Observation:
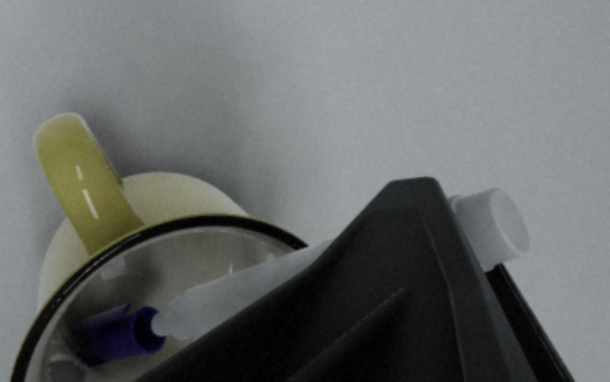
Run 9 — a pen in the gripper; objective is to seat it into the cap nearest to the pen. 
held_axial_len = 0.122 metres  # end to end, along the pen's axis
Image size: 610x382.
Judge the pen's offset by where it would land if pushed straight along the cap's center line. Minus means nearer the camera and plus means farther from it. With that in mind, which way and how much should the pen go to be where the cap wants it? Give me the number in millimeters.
+4.3 mm

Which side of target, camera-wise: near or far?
Near.

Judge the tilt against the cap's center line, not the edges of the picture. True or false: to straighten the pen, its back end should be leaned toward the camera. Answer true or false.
false

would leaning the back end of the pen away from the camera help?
yes
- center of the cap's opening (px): [149, 329]
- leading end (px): [148, 328]
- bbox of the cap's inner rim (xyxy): [133, 310, 164, 350]
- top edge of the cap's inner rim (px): [145, 310]
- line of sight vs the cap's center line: 36.9 degrees
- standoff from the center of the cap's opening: 0.0055 m
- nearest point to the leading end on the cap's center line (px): [158, 327]
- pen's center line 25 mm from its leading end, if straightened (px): [196, 314]
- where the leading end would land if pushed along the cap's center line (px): [139, 330]
